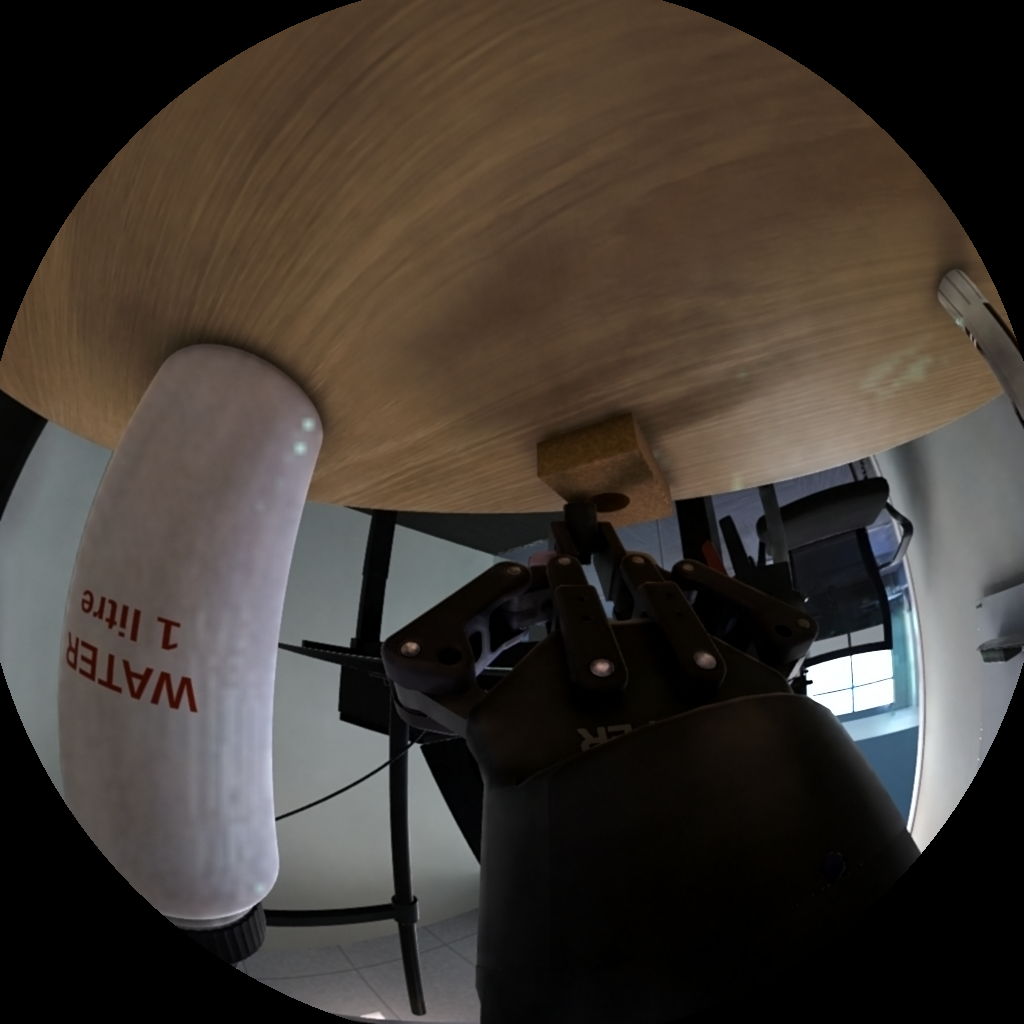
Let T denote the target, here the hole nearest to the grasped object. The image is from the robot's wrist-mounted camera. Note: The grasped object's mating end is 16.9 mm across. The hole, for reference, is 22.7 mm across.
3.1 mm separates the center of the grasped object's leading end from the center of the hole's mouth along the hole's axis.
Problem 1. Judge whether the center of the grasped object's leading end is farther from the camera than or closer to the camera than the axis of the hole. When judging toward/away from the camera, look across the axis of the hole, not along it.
Closer
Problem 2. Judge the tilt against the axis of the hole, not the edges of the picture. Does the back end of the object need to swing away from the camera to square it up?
No
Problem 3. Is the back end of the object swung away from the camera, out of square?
Yes
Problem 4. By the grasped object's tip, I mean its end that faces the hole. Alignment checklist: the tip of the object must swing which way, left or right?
left
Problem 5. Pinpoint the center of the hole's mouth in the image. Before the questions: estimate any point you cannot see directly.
(607, 503)
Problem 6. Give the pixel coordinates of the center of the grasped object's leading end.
(579, 505)
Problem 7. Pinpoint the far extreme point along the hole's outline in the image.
(607, 512)
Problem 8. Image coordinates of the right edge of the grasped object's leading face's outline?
(596, 504)
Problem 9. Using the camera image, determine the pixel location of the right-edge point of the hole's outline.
(630, 501)
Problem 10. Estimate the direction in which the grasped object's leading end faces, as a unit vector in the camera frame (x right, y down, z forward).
[0.01, -0.99, 0.17]
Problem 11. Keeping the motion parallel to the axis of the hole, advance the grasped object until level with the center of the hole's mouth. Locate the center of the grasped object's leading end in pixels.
(579, 499)
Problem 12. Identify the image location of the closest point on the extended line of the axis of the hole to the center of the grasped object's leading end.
(607, 508)
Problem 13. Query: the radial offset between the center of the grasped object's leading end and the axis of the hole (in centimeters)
1.54 cm
